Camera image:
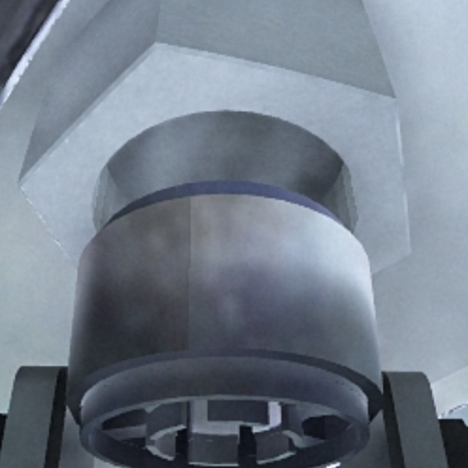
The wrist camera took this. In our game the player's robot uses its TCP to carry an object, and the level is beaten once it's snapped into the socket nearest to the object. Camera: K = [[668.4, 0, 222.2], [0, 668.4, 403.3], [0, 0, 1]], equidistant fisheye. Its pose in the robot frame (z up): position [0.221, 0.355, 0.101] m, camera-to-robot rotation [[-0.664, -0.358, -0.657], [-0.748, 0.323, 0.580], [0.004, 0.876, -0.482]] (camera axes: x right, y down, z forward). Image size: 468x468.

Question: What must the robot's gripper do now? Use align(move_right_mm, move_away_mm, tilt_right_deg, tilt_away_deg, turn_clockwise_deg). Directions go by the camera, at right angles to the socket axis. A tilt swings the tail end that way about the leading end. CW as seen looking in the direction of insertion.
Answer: align(0.3, 4.1, 0, -9, 0)
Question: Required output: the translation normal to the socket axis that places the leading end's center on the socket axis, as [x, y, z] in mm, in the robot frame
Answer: [-3.3, 2.5, 0.0]
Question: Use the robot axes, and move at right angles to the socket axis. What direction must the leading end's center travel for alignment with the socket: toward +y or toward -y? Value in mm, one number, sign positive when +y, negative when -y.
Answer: 2.5
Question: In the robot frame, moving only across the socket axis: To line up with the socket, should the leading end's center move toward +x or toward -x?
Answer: -x
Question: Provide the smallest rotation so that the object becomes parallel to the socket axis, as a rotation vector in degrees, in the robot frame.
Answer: [6, 7, 0]
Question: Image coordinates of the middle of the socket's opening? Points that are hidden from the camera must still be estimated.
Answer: (225,217)
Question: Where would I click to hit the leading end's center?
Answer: (223,260)
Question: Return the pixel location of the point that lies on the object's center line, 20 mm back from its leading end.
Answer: (224,412)
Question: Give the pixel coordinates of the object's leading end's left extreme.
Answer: (96,263)
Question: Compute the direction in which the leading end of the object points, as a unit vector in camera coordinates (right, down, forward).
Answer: [0.00, -0.94, 0.34]
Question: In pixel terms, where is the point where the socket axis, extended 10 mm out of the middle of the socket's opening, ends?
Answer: (226,271)
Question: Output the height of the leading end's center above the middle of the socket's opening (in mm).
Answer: 11.7 mm
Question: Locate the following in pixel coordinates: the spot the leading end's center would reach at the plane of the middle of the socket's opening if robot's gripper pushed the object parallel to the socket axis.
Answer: (223,196)
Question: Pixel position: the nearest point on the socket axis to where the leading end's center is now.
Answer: (226,281)
